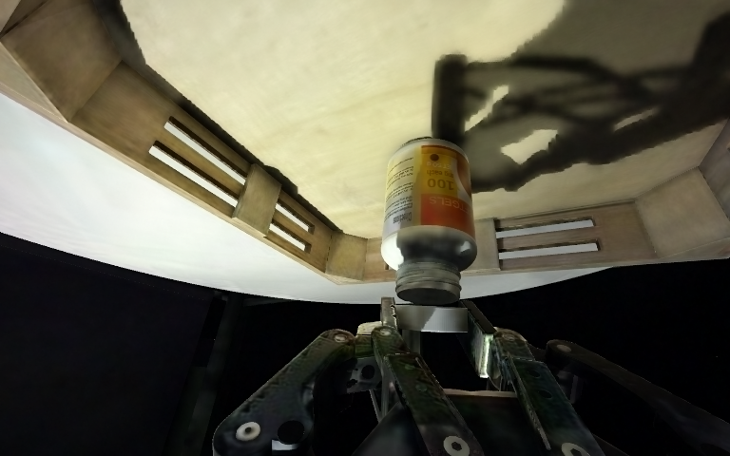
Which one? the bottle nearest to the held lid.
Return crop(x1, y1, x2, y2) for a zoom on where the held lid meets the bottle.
crop(360, 250, 470, 360)
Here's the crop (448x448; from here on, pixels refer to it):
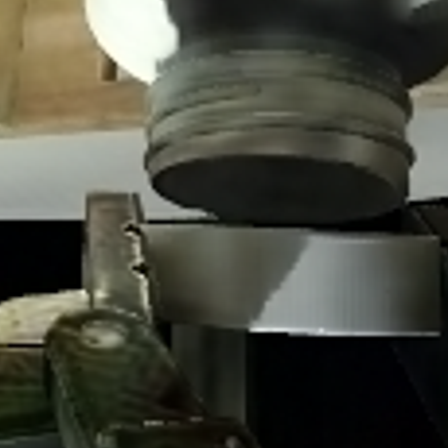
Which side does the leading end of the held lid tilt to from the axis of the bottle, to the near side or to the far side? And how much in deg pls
Near side, 13°
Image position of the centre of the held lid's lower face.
(279, 230)
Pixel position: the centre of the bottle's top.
(276, 191)
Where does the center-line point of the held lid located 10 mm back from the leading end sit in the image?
(280, 310)
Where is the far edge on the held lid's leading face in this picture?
(278, 232)
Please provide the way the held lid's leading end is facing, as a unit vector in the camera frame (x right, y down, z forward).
[0.04, -0.96, 0.27]
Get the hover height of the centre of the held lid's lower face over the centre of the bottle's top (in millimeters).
6.0 mm
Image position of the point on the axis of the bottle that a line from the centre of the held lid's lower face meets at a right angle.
(276, 236)
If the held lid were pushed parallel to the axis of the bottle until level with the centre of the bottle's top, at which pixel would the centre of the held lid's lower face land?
(278, 185)
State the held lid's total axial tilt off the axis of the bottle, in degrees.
13°
